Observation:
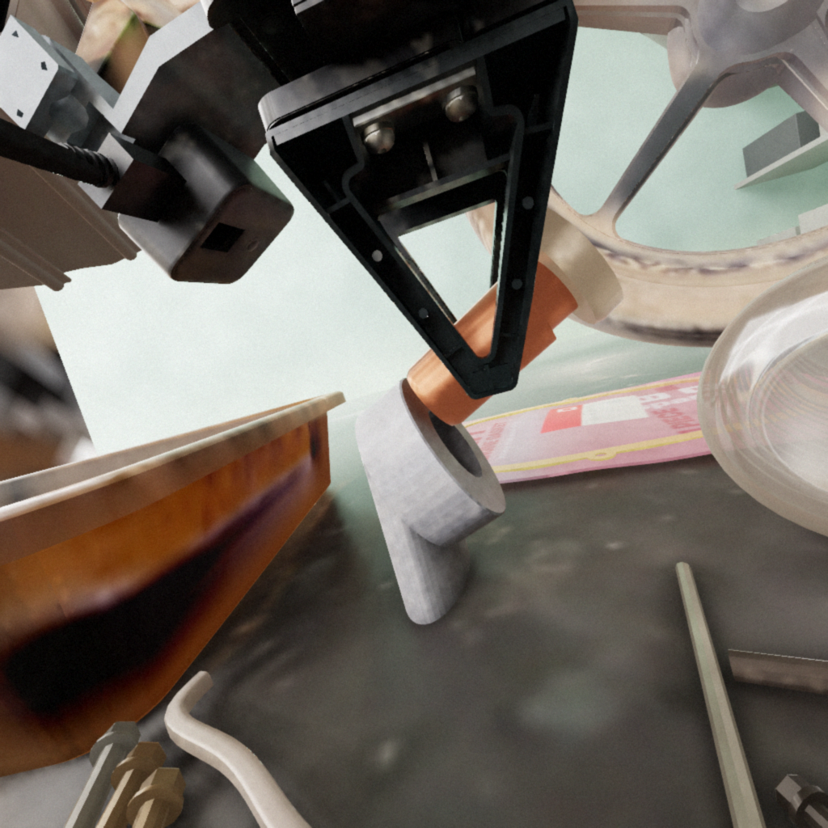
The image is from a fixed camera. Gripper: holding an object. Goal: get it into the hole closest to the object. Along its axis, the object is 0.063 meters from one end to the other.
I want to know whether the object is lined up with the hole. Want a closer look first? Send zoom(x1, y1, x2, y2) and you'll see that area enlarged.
zoom(270, 150, 660, 540)
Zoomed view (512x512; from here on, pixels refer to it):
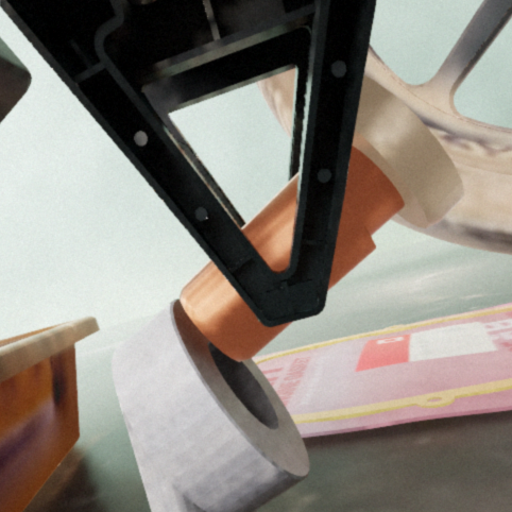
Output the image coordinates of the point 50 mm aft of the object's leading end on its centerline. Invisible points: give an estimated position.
(363, 185)
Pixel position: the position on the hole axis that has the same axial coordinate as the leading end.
(254, 374)
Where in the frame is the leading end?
(211, 327)
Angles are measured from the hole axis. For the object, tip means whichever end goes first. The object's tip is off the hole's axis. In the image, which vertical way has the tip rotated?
Down
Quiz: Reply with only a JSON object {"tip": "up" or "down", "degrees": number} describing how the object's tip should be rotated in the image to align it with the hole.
{"tip": "up", "degrees": 4}
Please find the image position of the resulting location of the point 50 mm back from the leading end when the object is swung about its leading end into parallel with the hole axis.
(374, 198)
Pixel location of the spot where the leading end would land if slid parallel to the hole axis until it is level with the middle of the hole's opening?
(201, 335)
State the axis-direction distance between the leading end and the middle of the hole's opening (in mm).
4 mm
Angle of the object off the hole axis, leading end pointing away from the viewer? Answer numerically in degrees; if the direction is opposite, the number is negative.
1
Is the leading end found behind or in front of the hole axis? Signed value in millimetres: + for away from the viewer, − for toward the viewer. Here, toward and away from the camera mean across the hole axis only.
-6
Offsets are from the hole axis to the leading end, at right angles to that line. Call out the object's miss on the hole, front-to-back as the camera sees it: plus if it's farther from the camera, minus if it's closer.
-6 mm
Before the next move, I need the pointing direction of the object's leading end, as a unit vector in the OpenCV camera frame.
[-0.70, 0.65, 0.28]
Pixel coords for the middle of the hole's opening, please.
(243, 382)
